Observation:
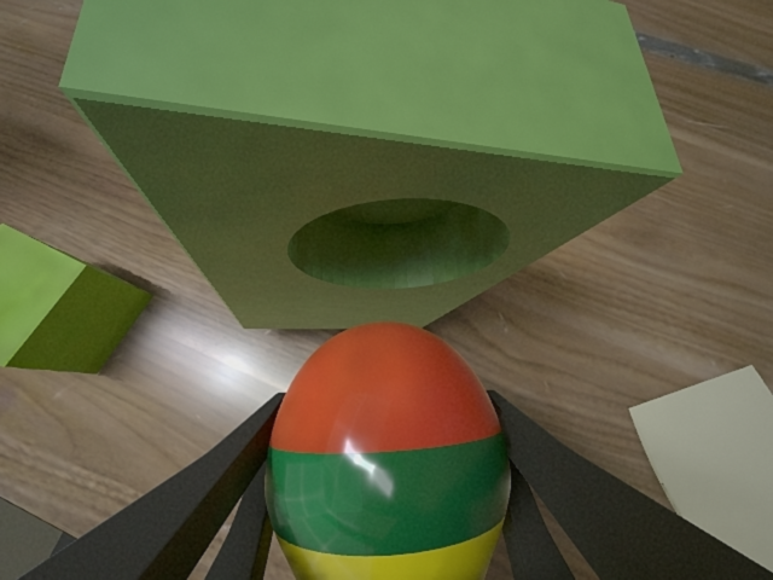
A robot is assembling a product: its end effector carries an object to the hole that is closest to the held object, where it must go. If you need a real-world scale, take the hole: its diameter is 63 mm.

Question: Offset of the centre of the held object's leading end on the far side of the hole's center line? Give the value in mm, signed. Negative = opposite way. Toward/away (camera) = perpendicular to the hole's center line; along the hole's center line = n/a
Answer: +3.7
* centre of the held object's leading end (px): (381, 323)
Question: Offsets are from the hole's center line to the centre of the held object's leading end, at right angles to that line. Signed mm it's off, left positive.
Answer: 5.9 mm
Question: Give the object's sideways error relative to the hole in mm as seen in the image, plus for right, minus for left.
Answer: -5.9 mm
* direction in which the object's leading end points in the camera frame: [-0.05, -0.96, 0.28]
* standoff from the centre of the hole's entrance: 19.0 mm
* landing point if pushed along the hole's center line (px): (378, 262)
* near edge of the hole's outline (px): (399, 198)
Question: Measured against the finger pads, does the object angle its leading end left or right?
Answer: left
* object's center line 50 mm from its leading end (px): (390, 522)
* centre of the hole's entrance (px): (398, 256)
